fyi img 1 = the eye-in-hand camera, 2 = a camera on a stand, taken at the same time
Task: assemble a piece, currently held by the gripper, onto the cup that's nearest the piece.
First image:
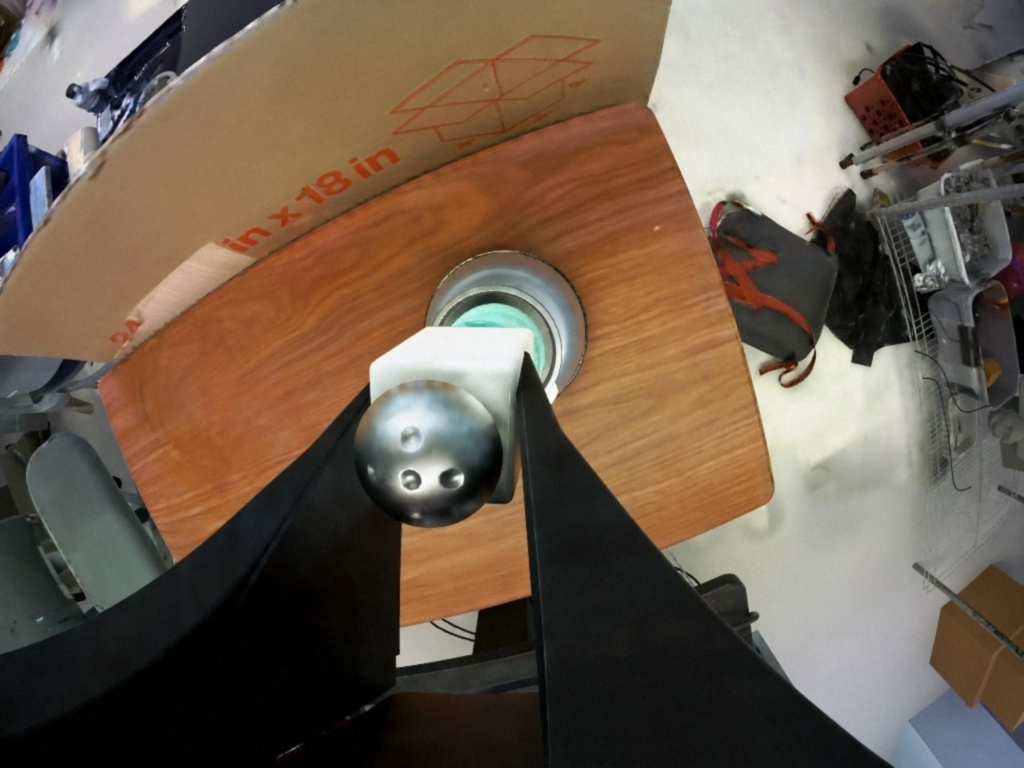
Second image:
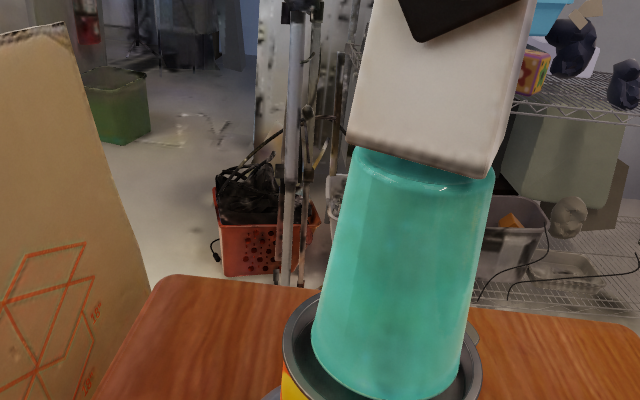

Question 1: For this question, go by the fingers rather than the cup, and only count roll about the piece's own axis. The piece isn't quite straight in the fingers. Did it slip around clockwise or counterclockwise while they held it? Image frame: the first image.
It slipped around clockwise, 8 degrees.
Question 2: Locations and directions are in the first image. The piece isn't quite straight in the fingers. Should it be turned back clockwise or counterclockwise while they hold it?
It should be turned back counterclockwise, 8 degrees.
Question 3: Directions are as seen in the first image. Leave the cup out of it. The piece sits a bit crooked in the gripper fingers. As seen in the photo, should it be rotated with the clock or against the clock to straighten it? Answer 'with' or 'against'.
against
